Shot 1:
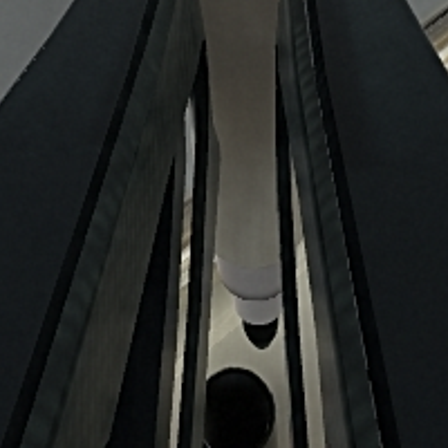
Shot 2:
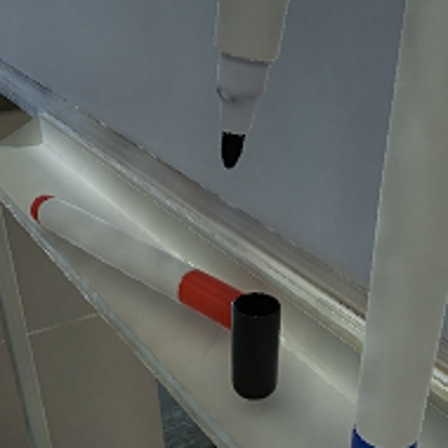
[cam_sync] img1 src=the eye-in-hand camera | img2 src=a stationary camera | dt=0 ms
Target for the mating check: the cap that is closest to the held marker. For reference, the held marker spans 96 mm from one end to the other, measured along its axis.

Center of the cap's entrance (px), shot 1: (233, 412)
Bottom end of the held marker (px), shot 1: (262, 343)
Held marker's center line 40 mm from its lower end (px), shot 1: (245, 75)
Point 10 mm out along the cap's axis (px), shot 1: (229, 379)
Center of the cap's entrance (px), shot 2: (256, 304)
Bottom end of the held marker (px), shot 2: (228, 168)
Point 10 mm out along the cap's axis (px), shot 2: (256, 263)
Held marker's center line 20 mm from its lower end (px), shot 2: (245, 53)
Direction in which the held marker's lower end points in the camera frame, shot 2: [-0.20, 0.84, 0.51]
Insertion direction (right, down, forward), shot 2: [-0.04, 0.85, 0.52]
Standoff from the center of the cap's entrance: 32 mm
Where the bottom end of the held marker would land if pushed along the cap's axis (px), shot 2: (232, 316)

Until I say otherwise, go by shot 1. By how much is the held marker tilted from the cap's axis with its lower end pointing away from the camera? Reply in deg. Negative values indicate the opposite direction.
-10

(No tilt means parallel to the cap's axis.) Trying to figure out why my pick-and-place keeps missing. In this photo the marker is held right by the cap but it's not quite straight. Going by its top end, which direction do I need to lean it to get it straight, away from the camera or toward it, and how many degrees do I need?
Toward the camera, 10°

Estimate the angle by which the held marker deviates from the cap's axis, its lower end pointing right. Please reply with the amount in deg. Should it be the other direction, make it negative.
-1

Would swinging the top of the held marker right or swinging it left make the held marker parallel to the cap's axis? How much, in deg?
Left, 1 degree

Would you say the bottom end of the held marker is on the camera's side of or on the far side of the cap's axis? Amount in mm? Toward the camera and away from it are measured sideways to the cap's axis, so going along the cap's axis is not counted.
Camera's side, 5 mm

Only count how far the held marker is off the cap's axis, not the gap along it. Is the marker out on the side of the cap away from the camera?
No
